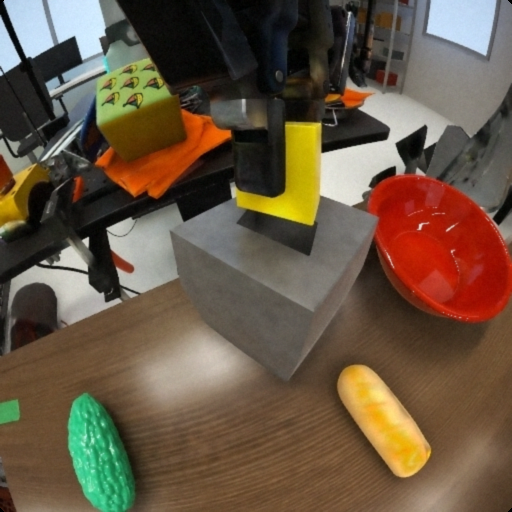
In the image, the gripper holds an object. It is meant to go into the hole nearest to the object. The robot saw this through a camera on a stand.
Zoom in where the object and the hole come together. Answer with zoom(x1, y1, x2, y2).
zoom(210, 150, 360, 300)
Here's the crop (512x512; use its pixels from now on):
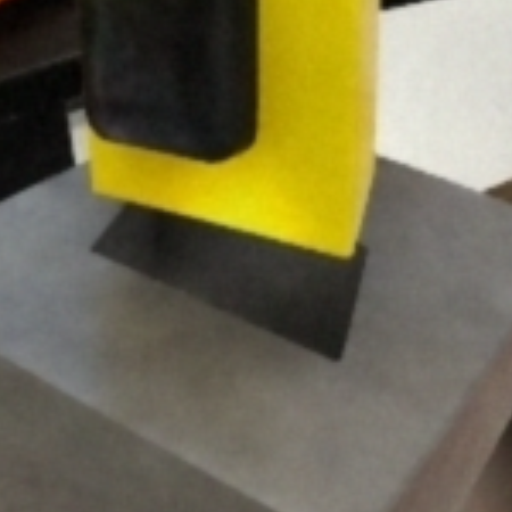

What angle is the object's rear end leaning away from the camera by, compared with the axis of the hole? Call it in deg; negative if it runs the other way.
4

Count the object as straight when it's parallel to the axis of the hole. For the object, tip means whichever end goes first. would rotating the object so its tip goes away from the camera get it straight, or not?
yes

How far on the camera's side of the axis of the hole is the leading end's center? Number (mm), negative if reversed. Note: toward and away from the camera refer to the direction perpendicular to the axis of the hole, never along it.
-0.2

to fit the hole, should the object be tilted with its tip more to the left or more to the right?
left

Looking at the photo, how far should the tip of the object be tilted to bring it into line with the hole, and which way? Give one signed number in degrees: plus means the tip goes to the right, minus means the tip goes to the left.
-6°

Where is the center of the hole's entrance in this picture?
(233, 247)

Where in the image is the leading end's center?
(236, 182)

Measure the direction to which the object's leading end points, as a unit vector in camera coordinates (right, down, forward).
[0.06, 0.83, 0.55]

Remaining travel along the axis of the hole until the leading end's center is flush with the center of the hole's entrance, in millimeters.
10.5 mm

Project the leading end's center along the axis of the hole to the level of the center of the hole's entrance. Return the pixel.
(230, 247)
